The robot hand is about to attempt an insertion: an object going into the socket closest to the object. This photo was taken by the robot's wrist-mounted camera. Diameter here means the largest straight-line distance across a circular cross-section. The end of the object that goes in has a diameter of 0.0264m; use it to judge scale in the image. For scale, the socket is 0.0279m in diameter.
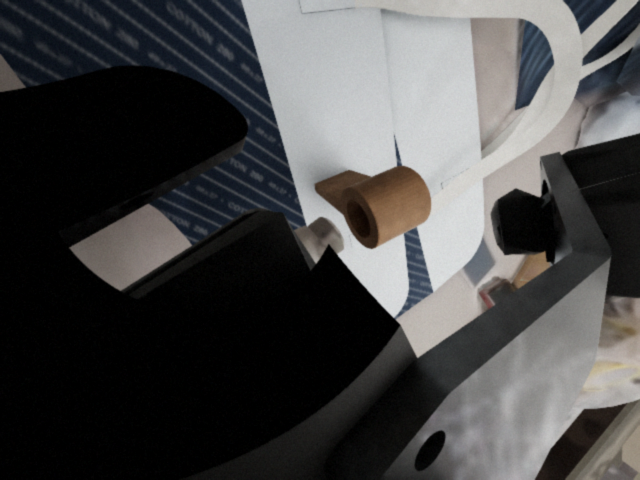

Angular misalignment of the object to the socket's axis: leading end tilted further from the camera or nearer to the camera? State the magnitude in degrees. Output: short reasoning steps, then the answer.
If it were straight, the object would be seen about 74° from end-on
It's seen about 73° from end-on
Its tail end leans 74 - 73 = 1° nearer to the camera, so its leading end points further from the camera
Final answer: further, 1 degree

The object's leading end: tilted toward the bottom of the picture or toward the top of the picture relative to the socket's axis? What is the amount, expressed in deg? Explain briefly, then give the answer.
Leading end at (333, 231)
10 mm back along its center line: (319, 241)
If it were straight, that would be at (318, 239)
The difference has a component of 3.1 px toward the bottom of the picture
At about 1.82 px/mm, that's 3.1 / 1.82 = 1.7 mm
Its tail end leans asin(1.7 / 10) = 10° that way, so its leading end points toward the top of the picture
Final answer: up, 10 degrees

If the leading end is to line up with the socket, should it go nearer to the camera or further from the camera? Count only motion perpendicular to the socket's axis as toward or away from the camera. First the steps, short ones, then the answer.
Leading end at (333, 231), socket at (357, 219)
Gap along the axis ≈ 24.1 mm
Pushed straight in, it lands at (369, 215)
Its miss has a component of 12.6 px nearer to the camera
Scale that way ≈ 0.71 px/mm
Offset = 12.6 / 0.71 = 17.7 mm
Final answer: further
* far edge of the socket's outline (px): (350, 222)
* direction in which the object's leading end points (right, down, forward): [0.80, -0.57, 0.22]
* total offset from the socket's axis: 17.8 mm
